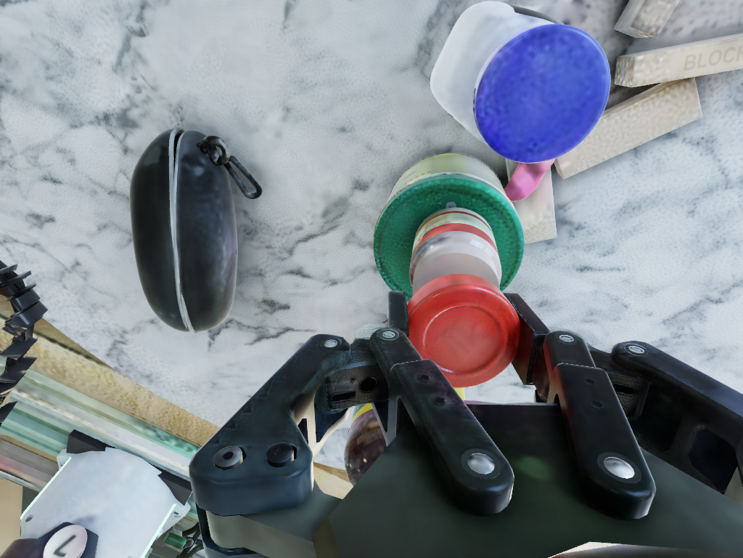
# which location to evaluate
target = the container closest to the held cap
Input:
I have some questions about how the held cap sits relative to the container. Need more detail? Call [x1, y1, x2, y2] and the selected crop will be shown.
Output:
[390, 250, 560, 420]
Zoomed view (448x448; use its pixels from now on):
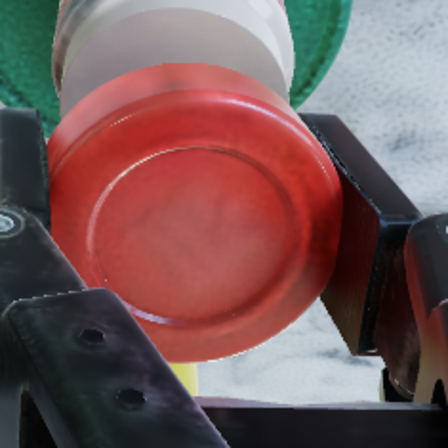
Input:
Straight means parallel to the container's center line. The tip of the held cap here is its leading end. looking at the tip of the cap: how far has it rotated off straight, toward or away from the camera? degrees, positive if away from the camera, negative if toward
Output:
+9°
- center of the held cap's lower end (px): (175, 195)
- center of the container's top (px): (171, 108)
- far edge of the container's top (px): (175, 200)
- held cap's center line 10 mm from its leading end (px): (186, 226)
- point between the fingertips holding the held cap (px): (158, 159)
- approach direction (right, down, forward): [0.16, -0.50, 0.85]
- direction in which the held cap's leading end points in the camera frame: [0.03, -0.35, 0.93]
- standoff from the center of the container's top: 26 mm
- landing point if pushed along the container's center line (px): (171, 107)
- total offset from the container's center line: 0 mm
